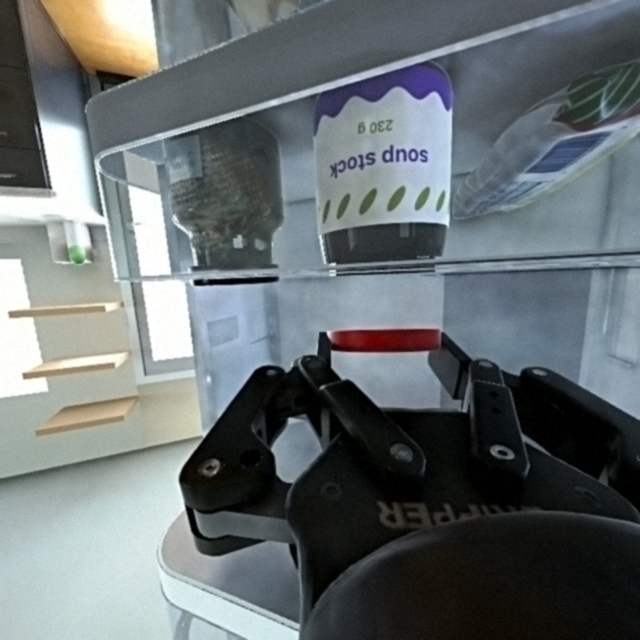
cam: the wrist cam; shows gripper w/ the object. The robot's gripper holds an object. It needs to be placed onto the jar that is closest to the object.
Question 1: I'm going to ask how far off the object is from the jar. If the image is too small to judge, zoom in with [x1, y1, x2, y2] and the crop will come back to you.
[290, 200, 470, 380]
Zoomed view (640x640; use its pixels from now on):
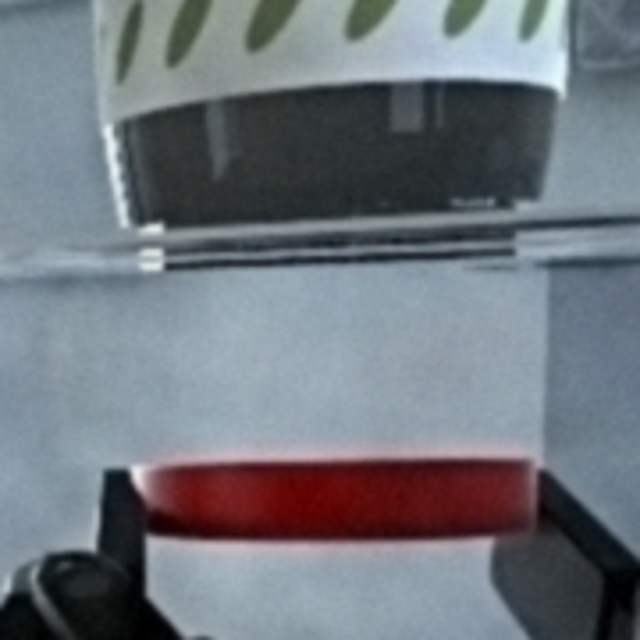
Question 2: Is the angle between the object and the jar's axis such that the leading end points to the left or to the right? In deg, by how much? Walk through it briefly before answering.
Leading end at [324, 463]
10 mm back along its center line: [326, 524]
If it were straight, that would be at [324, 522]
The difference has a component of 2.1 px to the right
At about 6.19 px/mm, that's 2.1 / 6.19 = 0.3 mm
Its back end leans asin(0.3 / 10) = 2° that way, so its leading end points to the left
Answer: 2 deg left
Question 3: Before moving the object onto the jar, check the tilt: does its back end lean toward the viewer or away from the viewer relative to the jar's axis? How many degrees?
13 deg toward
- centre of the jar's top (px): [322, 264]
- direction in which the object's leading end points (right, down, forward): [-0.02, -1.00, 0.05]
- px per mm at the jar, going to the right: 6.4
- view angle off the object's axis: 89 deg
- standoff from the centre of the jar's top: 32.4 mm
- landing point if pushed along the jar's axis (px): [325, 264]
